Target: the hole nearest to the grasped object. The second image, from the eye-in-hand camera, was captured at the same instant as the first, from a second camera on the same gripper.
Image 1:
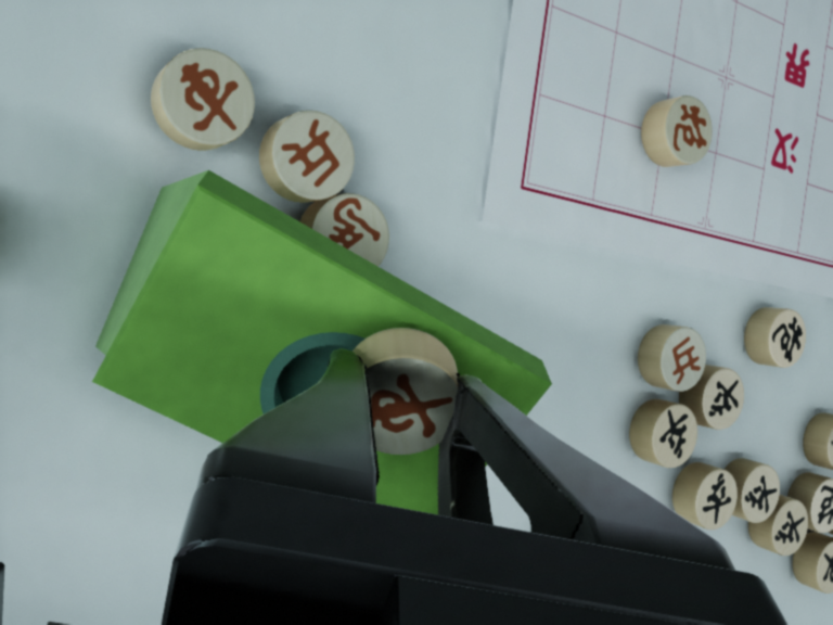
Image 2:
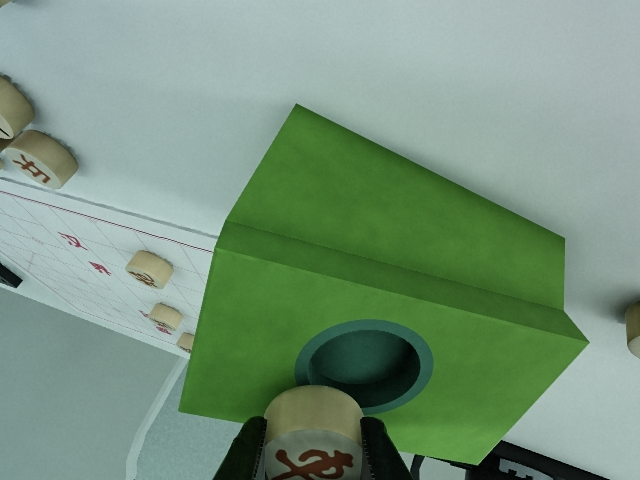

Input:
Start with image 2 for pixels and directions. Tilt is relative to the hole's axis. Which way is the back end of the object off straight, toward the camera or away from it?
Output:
Toward the camera, by 5°.
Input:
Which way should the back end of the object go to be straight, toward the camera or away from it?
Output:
Away from the camera, by 5°.
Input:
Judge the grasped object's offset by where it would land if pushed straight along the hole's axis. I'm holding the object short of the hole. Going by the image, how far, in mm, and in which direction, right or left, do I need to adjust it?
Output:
13.0 mm, right
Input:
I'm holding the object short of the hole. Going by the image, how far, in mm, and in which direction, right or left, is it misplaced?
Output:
13.0 mm, left
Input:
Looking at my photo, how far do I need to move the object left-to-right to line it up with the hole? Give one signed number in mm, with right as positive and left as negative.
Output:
+13.0 mm
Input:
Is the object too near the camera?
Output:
No
